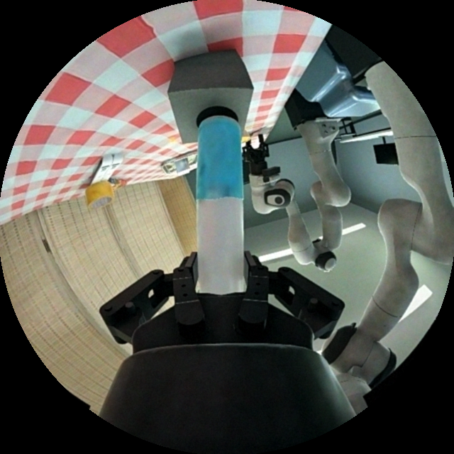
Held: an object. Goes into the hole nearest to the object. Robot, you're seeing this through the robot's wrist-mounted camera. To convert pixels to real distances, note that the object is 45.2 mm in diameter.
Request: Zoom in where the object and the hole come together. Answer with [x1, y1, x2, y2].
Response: [140, 60, 340, 260]
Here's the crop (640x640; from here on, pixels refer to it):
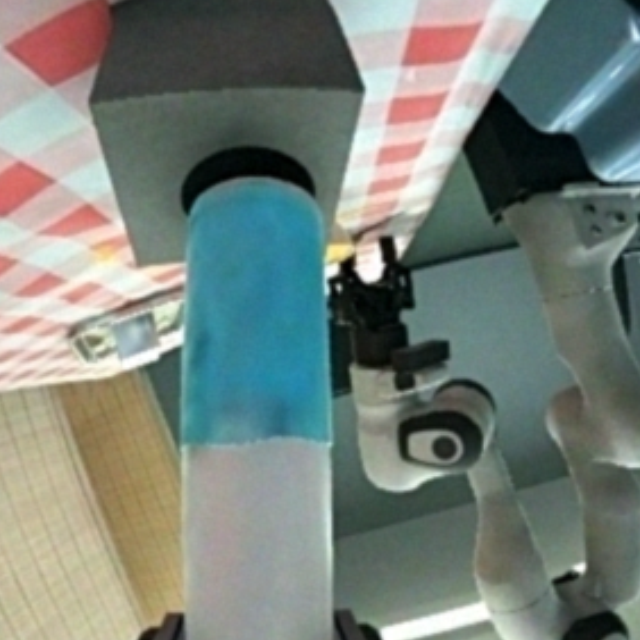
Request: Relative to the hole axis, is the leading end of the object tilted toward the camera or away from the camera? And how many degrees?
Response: toward, 7°
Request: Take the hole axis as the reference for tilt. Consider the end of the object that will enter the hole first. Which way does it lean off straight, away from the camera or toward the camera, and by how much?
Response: Toward the camera, 7°
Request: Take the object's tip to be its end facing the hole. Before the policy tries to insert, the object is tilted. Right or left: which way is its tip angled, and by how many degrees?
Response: Right, 3 degrees
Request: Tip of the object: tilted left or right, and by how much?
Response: Right by 3°
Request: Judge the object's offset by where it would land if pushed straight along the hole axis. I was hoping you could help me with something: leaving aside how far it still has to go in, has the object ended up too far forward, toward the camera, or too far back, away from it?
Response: back
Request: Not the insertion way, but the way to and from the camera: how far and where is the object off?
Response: 5.1 mm too far from the camera
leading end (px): (255, 211)
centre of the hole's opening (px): (247, 195)
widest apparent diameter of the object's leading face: 125 px
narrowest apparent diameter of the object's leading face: 69 px
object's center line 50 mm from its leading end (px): (255, 339)
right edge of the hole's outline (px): (316, 192)
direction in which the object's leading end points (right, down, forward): [-0.02, -1.00, 0.00]
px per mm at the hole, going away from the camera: 2.0
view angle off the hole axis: 45°
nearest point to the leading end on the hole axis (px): (248, 202)
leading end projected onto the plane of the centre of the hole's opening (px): (254, 205)
